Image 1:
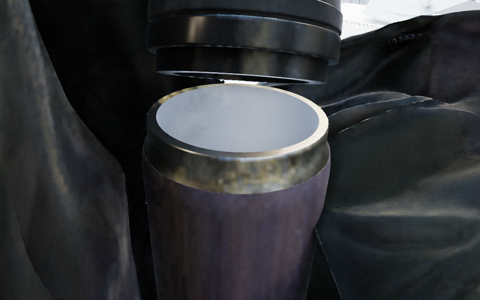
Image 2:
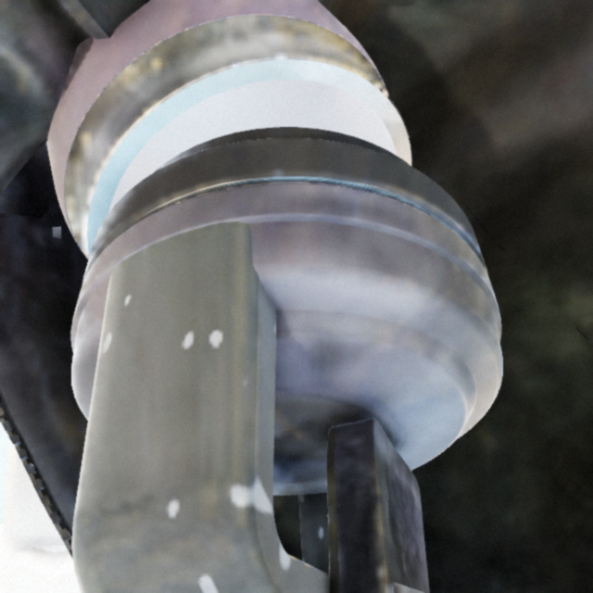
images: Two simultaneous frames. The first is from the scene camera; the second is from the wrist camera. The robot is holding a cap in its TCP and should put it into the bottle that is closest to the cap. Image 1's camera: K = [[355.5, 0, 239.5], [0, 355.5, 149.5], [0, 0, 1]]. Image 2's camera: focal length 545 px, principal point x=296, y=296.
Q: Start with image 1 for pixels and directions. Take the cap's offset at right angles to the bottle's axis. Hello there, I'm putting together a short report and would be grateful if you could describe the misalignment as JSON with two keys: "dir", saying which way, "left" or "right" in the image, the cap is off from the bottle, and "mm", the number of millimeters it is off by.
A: {"dir": "right", "mm": 1}
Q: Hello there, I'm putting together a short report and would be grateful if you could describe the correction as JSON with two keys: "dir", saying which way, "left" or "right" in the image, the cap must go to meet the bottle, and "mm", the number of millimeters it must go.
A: {"dir": "left", "mm": 1}
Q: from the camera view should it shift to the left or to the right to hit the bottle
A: to the left
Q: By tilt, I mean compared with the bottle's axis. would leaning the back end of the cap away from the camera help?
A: no
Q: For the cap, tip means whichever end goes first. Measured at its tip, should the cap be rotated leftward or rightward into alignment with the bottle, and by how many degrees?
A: Rightward, 1.6°
